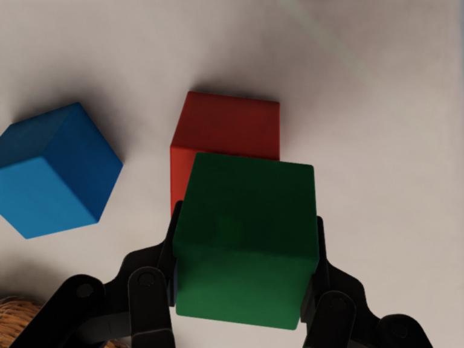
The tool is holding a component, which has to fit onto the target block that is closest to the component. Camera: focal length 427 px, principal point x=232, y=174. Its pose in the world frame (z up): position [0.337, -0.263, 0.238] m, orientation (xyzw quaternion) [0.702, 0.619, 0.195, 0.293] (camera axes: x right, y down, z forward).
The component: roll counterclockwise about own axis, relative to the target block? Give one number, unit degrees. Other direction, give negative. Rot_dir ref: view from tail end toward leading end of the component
1
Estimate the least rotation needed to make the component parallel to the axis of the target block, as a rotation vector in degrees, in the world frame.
[-1, -1, 0]
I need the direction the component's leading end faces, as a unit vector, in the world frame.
[-0.01, 0.02, -1.00]
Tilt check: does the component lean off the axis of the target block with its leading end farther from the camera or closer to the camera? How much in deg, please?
1 degree closer
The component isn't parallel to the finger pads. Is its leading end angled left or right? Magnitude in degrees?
0 degrees
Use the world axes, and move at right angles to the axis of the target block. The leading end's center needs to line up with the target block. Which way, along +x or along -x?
+x
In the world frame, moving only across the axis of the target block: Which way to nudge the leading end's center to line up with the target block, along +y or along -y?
-y
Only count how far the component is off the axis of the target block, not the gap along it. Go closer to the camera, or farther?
Farther.
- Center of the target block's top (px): x=220, y=193
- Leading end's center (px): x=249, y=197
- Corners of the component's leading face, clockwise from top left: x=196, y=149, x=314, y=163, x=295, y=237, x=195, y=225
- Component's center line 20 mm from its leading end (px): x=246, y=230
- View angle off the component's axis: 45 degrees
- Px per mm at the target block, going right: 2.1
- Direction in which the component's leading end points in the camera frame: [0.10, -0.66, 0.74]
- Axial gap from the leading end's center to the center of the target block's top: 6.3 mm
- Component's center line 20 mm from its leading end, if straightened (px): x=247, y=230
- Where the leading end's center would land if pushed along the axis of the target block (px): x=250, y=188
